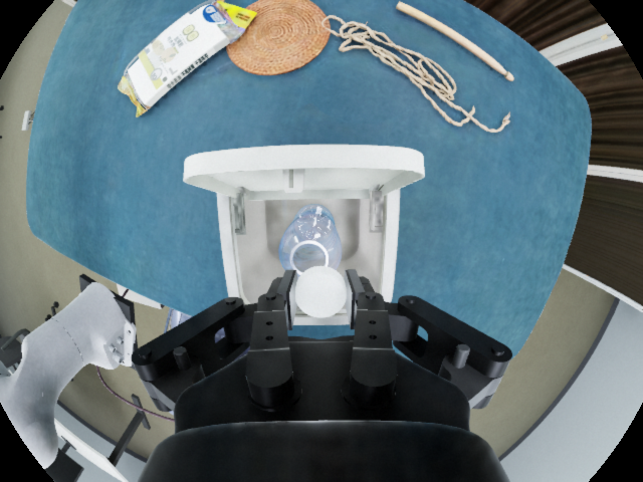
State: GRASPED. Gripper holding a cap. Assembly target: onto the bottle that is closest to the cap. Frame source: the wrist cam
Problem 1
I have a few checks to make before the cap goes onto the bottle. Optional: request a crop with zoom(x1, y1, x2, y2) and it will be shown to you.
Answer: zoom(280, 220, 390, 330)
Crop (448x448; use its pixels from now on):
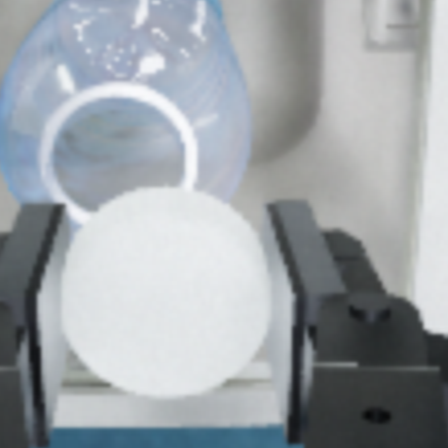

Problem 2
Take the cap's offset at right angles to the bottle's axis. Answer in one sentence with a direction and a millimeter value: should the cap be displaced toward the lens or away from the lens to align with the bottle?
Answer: It should be displaced 6 mm toward the lens.

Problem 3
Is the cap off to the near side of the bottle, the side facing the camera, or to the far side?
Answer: far

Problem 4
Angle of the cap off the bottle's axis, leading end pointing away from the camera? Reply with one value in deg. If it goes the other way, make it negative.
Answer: 0

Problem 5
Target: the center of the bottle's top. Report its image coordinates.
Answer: [118, 160]

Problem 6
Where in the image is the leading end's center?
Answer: [165, 279]

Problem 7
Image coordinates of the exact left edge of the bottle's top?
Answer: [36, 156]

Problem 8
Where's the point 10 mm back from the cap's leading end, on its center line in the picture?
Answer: [166, 309]

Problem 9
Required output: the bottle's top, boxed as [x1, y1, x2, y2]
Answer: [37, 82, 199, 234]

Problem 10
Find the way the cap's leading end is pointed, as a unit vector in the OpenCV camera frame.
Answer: [-0.01, -0.26, 0.96]

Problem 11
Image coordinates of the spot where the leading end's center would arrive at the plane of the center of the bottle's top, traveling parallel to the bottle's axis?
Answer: [164, 191]

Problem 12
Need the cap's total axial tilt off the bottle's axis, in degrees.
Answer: 0°
